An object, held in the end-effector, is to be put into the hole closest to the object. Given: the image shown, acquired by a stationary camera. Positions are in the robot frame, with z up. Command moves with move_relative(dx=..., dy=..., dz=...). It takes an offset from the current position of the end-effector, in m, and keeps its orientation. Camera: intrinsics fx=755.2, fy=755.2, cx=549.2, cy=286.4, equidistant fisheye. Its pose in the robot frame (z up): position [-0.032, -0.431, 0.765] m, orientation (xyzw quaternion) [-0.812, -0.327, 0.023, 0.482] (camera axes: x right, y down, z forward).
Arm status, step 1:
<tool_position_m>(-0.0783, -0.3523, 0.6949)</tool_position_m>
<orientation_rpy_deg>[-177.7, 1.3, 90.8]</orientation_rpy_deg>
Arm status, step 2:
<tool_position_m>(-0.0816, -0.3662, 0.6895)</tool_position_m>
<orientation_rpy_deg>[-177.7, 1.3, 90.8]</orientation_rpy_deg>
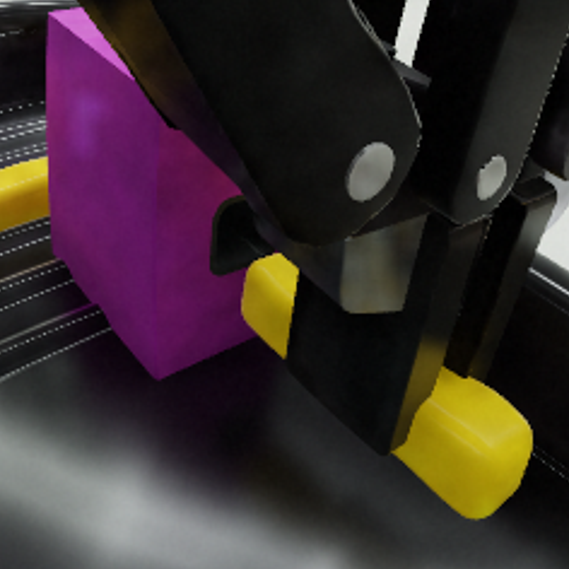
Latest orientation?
[-177.7, 1.3, 90.8]
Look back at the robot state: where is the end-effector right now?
(-0.0816, -0.3662, 0.6895)
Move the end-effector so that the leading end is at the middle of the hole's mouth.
move_relative(dx=-0.0098, dy=0.0037, dz=0.0020)
